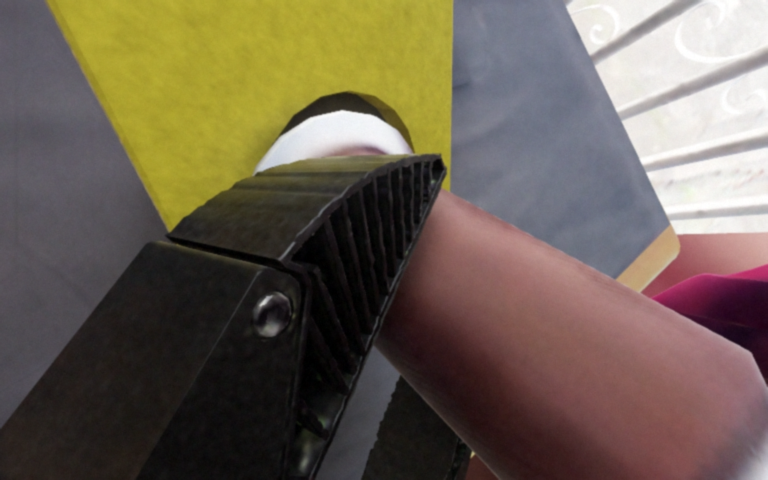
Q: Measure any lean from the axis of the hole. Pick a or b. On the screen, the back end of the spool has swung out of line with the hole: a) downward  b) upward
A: a

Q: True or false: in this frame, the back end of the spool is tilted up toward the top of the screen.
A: False

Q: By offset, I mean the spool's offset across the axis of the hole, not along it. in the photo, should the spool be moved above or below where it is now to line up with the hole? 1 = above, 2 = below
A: 1

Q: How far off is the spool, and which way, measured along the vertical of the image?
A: 8.8 mm toward the bottom

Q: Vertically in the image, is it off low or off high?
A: Low

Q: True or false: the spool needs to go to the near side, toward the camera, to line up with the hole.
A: False
